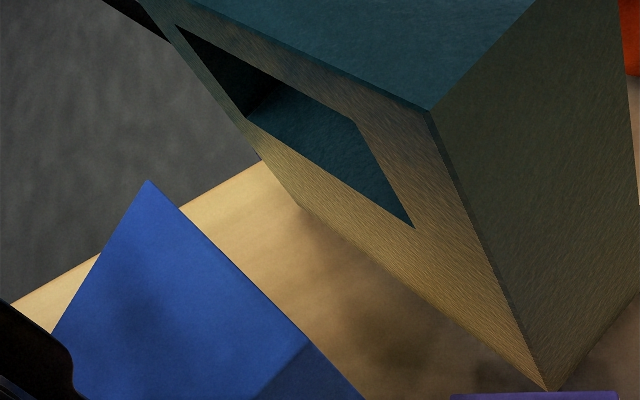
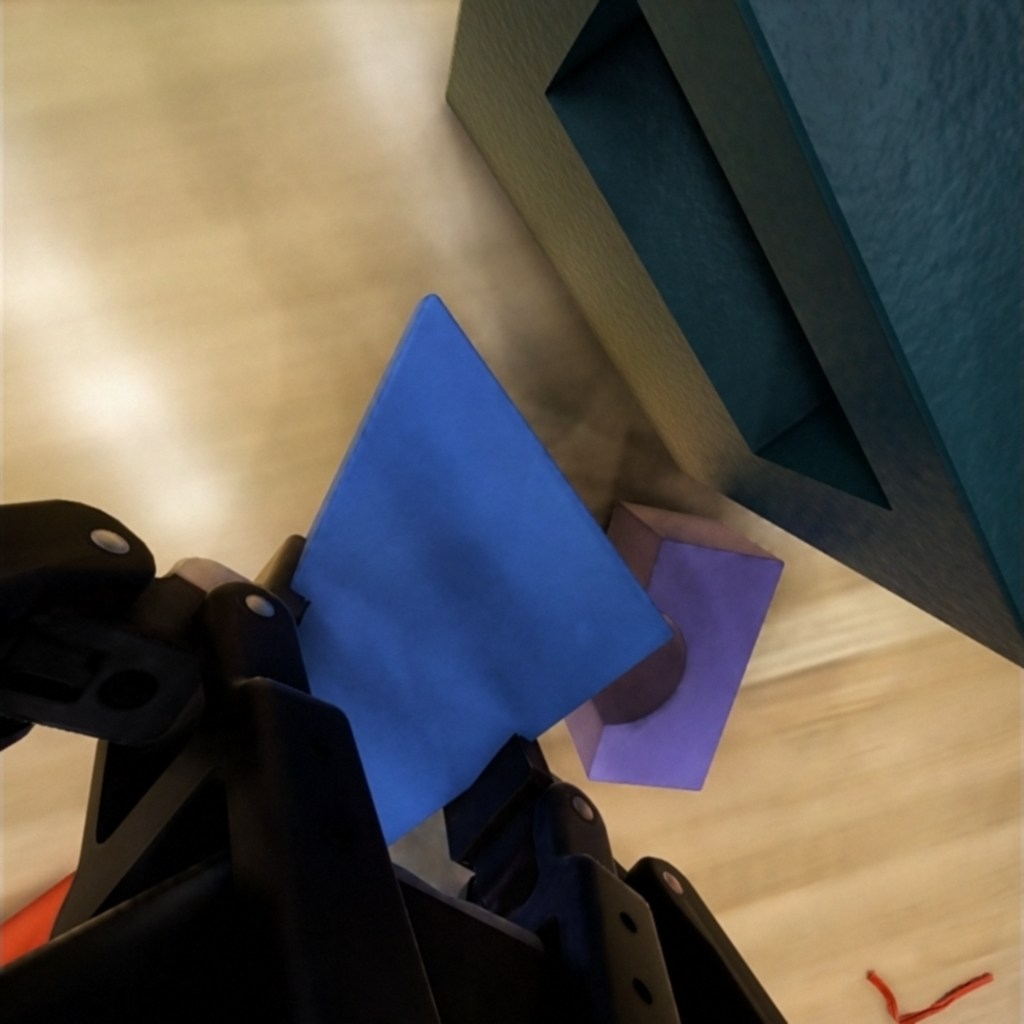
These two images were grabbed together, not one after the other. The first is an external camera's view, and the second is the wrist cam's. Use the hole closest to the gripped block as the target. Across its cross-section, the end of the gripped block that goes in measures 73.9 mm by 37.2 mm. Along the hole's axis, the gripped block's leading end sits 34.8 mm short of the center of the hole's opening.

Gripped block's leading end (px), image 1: (252, 283)
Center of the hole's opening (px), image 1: (286, 119)
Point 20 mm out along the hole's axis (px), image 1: (229, 175)
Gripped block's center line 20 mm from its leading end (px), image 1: (193, 342)
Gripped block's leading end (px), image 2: (545, 460)
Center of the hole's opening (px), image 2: (708, 290)
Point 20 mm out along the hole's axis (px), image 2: (602, 369)
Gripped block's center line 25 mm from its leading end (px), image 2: (441, 537)
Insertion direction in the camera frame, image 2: [0.80, -0.60, -0.06]
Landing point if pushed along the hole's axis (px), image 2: (692, 350)
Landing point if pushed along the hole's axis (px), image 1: (347, 185)
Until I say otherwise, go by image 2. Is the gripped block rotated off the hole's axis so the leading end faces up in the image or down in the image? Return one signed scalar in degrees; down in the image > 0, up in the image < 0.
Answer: 0
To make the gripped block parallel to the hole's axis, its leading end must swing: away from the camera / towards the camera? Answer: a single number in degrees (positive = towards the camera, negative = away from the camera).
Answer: 2
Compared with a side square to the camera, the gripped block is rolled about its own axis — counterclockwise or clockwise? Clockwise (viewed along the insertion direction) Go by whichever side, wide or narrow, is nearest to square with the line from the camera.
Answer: Clockwise
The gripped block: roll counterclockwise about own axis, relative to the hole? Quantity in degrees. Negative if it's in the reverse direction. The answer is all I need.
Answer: -1
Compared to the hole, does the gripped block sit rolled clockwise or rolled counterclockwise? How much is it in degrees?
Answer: 1° clockwise
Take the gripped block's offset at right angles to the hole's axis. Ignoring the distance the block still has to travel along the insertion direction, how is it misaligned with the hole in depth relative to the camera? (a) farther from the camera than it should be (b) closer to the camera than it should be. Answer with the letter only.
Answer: a
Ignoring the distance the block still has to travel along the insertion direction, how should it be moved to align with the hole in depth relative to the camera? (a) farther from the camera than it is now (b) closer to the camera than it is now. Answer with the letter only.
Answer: b
